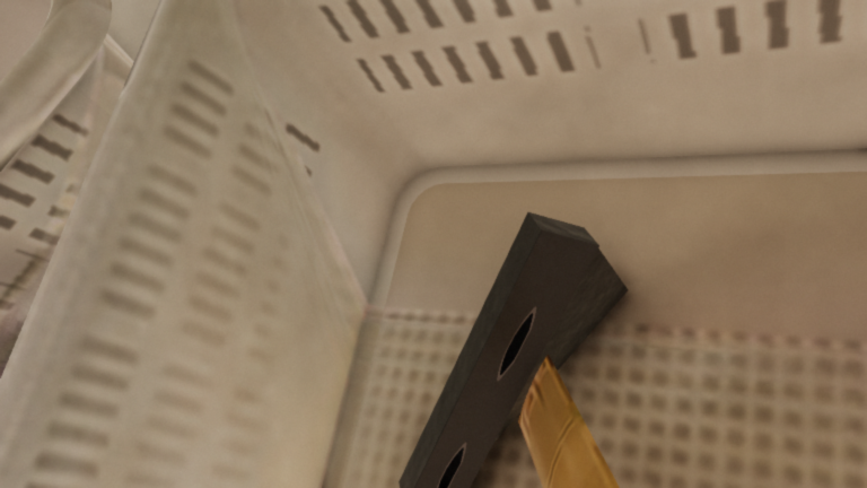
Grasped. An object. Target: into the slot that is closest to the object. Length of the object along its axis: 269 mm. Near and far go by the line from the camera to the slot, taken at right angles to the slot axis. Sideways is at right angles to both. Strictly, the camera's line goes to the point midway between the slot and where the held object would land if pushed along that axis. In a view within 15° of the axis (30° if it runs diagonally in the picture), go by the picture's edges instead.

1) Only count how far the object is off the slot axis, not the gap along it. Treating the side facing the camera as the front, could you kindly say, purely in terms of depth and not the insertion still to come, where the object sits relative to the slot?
Behind it
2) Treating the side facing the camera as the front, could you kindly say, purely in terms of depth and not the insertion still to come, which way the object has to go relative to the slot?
Toward the front
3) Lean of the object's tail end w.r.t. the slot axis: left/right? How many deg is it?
Left, 1°
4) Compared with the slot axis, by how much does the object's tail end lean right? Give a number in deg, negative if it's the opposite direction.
-1
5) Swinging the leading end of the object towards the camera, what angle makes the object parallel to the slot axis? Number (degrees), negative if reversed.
13
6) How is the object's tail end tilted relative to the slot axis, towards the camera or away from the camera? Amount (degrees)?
Towards, 13°
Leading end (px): [533, 388]
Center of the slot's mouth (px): [515, 344]
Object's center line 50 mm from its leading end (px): [565, 462]
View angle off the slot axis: 42°
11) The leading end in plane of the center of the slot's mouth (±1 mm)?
No
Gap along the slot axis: 21.5 mm
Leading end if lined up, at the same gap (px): [532, 376]
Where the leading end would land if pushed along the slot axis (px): [516, 356]
